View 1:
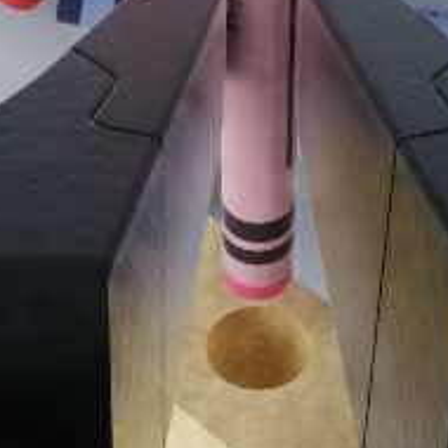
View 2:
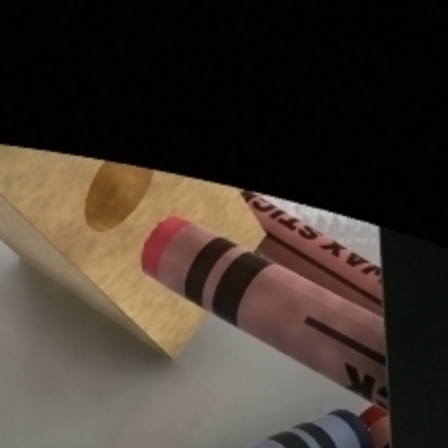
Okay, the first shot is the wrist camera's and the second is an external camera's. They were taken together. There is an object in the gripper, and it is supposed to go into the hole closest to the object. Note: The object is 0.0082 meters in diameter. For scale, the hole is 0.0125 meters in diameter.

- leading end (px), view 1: (257, 275)
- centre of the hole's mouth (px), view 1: (259, 346)
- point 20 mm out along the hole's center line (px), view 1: (261, 225)
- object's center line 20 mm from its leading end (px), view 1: (259, 157)
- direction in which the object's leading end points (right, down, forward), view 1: [-0.05, 0.80, 0.60]
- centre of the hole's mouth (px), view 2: (120, 185)
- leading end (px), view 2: (160, 244)
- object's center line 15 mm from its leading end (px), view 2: (268, 302)
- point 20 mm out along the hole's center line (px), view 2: (259, 266)
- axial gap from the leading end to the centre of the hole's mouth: 7.1 mm
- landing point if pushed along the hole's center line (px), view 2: (115, 217)
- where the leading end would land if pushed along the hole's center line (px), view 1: (257, 316)
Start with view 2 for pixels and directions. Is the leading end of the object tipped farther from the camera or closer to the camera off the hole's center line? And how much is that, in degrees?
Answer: 2° farther
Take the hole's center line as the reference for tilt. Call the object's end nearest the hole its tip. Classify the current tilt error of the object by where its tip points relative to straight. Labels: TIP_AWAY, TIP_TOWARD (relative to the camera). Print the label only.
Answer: TIP_AWAY
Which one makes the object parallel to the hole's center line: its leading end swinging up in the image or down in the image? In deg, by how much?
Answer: 3° up
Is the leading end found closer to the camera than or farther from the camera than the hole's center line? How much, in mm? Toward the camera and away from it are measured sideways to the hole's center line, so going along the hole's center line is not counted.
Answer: 2.8 mm farther
